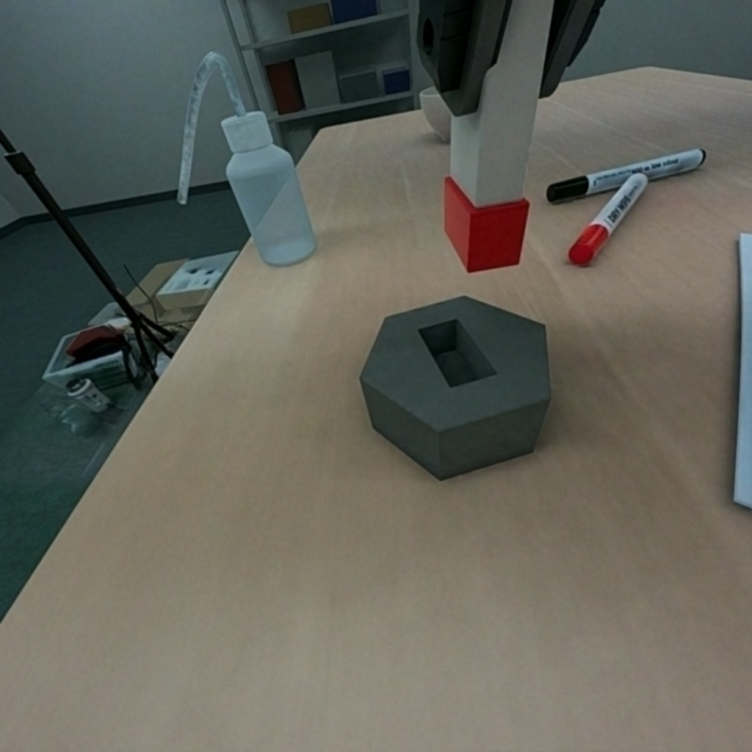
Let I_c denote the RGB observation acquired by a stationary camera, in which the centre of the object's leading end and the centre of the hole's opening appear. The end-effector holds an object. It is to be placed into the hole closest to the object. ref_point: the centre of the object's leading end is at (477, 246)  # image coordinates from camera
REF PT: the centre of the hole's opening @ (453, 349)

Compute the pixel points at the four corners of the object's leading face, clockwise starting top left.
(443, 230), (486, 223), (520, 265), (467, 274)

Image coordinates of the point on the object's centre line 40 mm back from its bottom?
(487, 119)

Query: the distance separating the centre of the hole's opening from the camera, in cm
14.7 cm

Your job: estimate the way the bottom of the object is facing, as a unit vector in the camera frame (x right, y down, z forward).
[0.14, 0.69, 0.71]

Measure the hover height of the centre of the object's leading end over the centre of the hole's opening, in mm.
34.7 mm

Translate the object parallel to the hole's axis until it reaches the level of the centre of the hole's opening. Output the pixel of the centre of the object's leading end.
(473, 318)

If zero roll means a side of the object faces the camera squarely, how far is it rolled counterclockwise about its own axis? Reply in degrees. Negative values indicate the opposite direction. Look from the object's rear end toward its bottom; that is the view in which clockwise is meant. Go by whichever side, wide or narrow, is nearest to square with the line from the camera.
18

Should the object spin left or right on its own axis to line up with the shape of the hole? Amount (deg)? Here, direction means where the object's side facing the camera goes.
Right, 9°

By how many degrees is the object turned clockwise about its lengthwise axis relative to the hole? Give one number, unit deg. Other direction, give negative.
9

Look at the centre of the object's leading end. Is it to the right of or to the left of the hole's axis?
Right

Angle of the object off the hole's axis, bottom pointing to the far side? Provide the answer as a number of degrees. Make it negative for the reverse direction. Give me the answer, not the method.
0

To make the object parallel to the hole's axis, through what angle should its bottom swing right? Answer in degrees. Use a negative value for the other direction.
1

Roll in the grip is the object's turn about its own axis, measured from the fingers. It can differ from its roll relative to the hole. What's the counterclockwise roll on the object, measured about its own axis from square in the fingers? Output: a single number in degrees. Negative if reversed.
-13

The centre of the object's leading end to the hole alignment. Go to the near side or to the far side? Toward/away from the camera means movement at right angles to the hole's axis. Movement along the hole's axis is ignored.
Near side

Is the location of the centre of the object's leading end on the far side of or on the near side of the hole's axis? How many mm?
Far side, 21.7 mm
